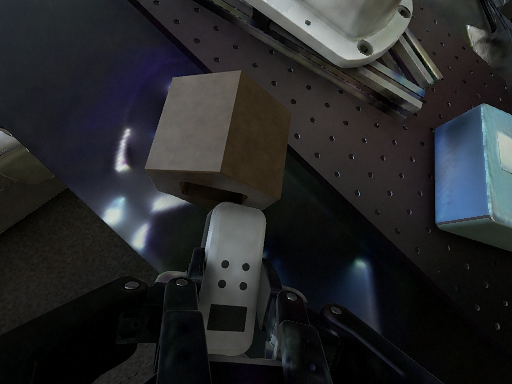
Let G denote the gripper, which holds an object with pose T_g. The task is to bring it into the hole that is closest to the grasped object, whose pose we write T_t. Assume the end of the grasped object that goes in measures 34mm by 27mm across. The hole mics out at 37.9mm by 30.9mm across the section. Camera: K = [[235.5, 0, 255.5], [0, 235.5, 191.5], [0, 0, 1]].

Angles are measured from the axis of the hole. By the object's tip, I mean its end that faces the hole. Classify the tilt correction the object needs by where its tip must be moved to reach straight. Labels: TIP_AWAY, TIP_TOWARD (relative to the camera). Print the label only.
TIP_TOWARD

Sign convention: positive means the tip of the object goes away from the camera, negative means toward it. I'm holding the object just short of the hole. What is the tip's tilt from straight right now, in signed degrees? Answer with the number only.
2

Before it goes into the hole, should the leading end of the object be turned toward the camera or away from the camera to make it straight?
toward

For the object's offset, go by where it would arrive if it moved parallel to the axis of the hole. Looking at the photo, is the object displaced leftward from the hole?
No

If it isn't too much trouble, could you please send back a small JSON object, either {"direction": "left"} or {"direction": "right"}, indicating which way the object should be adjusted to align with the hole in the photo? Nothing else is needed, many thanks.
{"direction": "left"}

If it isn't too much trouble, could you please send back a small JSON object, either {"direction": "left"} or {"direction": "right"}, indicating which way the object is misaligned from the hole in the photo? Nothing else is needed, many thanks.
{"direction": "right"}

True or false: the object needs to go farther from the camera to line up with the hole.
False

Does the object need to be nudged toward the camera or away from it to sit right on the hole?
Toward it

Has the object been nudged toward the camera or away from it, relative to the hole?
Away from it
